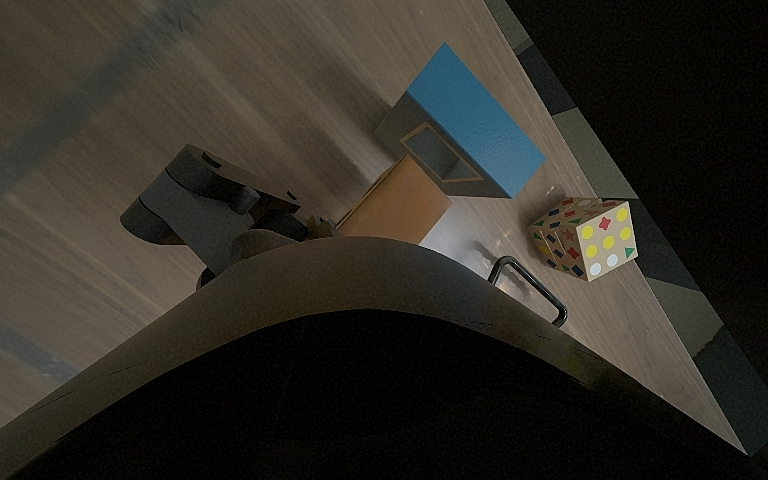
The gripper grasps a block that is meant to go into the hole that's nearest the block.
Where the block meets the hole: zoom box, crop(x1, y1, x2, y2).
crop(310, 90, 480, 260)
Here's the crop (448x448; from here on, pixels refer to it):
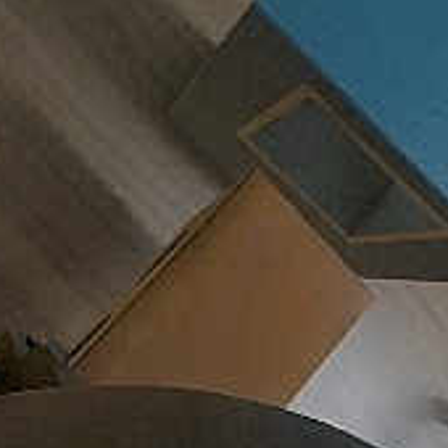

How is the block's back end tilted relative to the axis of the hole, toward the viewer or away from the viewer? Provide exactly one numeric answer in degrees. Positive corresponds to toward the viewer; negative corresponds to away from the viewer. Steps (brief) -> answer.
If it were straight, the block would be seen about 78° from end-on
It's seen about 66° from end-on
Its back end leans 78 - 66 = 12° toward the viewer, so its leading end points away from the viewer
Answer: 12

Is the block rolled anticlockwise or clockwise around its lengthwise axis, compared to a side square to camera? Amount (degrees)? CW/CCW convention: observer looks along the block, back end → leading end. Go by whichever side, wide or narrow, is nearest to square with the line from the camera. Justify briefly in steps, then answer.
Across its leading end, its midline runs from (219, 195) to (327, 308)
Square to the camera, that would run from (215, 200) to (333, 306)
So it's rolled about 10° clockwise
Answer: Clockwise, 10 degrees
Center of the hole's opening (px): (333, 178)
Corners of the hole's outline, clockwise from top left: (245, 137), (309, 95), (442, 229), (350, 237)
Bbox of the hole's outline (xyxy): [245, 95, 442, 237]
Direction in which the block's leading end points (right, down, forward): [0.64, -0.74, 0.20]
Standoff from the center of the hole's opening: 24.1 mm
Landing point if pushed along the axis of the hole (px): (334, 178)
